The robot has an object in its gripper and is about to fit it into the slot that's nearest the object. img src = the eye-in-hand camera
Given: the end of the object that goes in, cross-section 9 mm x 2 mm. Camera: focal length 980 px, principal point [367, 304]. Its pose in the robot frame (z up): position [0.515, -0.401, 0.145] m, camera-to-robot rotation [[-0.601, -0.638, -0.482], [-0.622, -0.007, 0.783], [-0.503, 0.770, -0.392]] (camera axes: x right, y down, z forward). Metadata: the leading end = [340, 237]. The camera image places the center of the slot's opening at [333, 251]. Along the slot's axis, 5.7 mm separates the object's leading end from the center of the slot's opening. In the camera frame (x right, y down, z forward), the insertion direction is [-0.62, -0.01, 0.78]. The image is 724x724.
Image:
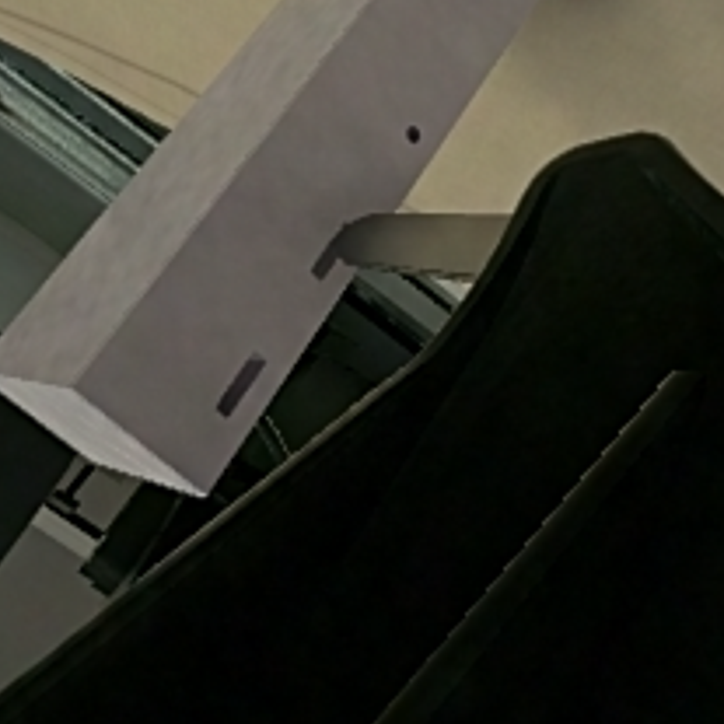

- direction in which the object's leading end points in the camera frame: [-0.60, -0.10, 0.79]
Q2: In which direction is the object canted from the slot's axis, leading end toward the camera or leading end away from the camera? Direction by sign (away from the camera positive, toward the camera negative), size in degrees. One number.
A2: 2
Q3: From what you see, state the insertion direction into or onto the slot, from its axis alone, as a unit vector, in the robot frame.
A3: [0.00, 1.00, 0.00]
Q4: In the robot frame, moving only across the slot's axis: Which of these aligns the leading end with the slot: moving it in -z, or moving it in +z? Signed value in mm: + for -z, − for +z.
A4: 0.7
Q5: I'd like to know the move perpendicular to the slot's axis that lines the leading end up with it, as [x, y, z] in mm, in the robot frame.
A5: [-3.2, 0.0, -0.7]
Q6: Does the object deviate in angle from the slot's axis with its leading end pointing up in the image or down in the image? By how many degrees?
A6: up, 5°
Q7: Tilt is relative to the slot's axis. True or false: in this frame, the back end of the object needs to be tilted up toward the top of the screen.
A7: True
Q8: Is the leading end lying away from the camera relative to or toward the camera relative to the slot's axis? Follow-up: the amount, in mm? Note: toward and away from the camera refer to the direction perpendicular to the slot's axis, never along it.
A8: toward, 2.8 mm
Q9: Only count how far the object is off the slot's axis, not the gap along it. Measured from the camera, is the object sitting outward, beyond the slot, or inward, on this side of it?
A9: Inward
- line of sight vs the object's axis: 35°
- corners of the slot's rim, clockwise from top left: [344, 219], [356, 232], [321, 283], [309, 270]
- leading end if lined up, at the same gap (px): [357, 249]
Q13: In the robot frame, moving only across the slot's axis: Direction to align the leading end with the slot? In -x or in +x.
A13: -x
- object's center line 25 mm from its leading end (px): [466, 247]
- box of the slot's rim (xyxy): [309, 219, 356, 283]
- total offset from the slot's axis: 3.3 mm
